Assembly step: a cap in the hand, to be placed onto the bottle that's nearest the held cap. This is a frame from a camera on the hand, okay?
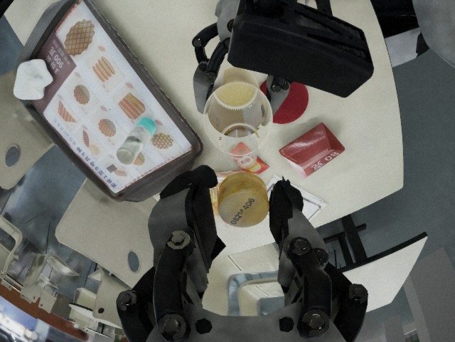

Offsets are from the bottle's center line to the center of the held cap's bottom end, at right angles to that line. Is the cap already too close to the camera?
No
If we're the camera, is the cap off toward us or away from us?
away from us
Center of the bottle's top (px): (241, 154)
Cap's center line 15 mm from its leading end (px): (243, 208)
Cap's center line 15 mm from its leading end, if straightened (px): (243, 210)
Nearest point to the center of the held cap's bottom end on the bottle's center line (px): (242, 176)
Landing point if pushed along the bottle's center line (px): (241, 168)
